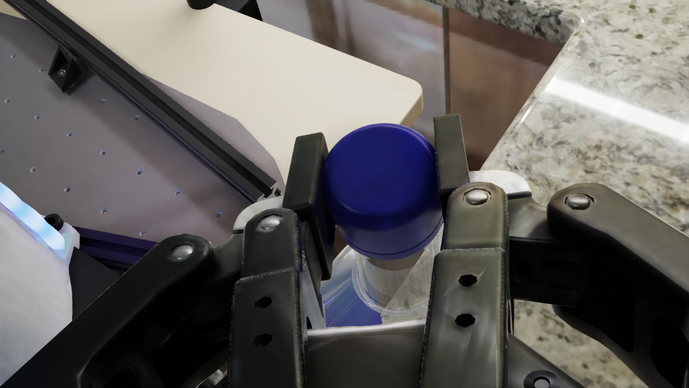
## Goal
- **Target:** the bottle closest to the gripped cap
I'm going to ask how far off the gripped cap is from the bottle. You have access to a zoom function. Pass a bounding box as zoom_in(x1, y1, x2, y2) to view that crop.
zoom_in(300, 100, 480, 280)
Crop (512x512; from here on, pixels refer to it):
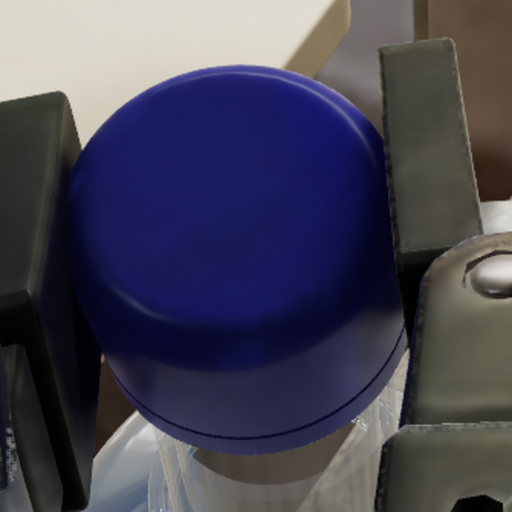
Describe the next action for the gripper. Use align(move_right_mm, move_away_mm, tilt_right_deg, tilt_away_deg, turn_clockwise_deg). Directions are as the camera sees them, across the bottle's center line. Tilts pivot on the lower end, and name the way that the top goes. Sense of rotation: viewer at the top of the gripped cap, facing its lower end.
align(0.3, -0.3, 3, 5, 0)
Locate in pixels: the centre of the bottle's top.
(271, 390)
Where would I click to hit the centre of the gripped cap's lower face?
(255, 311)
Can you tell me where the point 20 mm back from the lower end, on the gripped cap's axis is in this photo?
(226, 207)
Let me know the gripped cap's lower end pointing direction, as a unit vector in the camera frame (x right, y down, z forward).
[0.18, 0.47, 0.86]
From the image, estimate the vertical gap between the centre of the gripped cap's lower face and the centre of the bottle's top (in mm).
14 mm
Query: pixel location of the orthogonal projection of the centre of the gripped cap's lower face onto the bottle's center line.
(258, 313)
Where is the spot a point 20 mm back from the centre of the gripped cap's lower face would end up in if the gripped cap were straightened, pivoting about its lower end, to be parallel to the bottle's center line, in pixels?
(234, 187)
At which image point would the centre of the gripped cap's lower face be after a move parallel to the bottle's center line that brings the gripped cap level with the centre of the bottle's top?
(267, 388)
